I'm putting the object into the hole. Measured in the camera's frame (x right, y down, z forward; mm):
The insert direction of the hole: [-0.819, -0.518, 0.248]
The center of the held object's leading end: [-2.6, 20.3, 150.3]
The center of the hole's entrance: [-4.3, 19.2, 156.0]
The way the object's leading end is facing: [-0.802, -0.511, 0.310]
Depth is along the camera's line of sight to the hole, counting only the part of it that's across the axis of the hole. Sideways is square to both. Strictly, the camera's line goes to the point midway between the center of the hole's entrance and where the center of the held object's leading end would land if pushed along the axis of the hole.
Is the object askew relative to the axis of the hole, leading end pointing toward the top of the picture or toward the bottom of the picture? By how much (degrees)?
up, 1°
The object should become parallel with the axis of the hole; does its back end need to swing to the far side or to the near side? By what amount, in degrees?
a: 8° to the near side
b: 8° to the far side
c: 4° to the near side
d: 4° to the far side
d
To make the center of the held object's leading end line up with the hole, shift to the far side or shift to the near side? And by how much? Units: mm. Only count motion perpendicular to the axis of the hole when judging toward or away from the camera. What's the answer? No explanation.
far side, 5 mm
